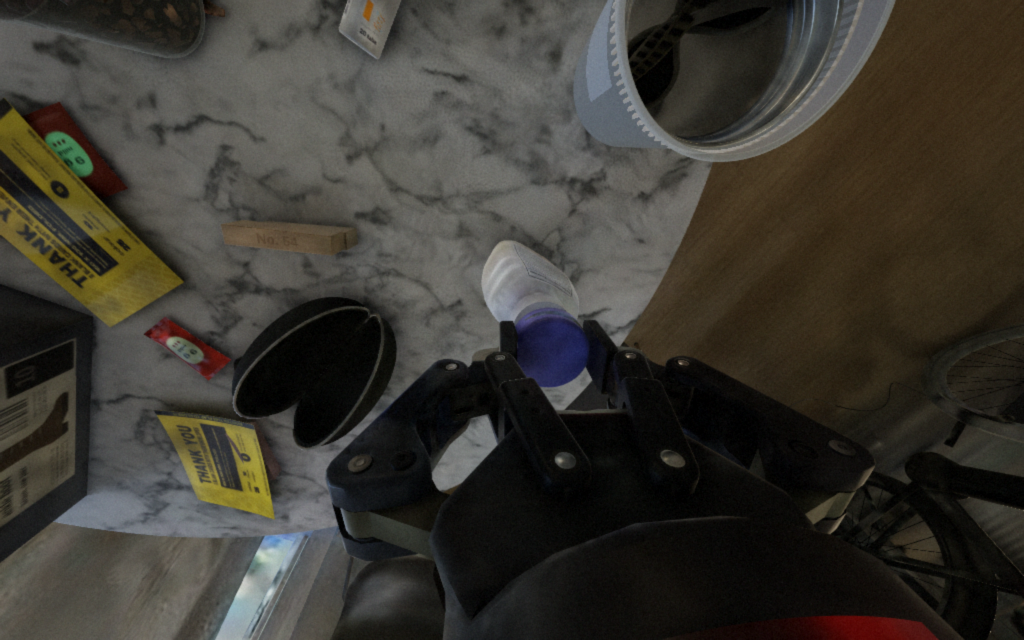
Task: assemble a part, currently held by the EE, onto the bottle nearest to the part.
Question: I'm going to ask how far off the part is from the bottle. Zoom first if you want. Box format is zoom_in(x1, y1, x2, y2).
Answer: zoom_in(480, 270, 610, 400)
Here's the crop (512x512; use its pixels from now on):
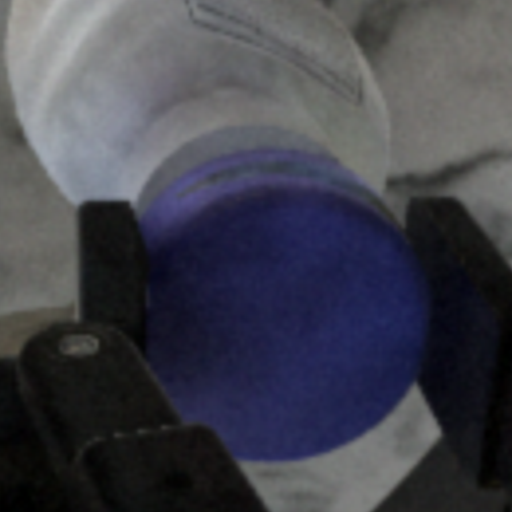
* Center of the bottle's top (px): (247, 234)
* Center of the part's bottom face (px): (263, 283)
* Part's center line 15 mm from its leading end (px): (282, 339)
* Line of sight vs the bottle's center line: 28°
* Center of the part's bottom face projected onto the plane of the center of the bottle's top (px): (243, 225)

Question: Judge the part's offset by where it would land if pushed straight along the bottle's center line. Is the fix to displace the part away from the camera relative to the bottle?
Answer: Yes

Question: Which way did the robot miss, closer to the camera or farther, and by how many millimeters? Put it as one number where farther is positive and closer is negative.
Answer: -1.6 mm

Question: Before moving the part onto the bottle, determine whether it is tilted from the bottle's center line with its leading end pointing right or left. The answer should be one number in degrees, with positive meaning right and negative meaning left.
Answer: 0

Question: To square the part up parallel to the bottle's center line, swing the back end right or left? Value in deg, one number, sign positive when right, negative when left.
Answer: 0
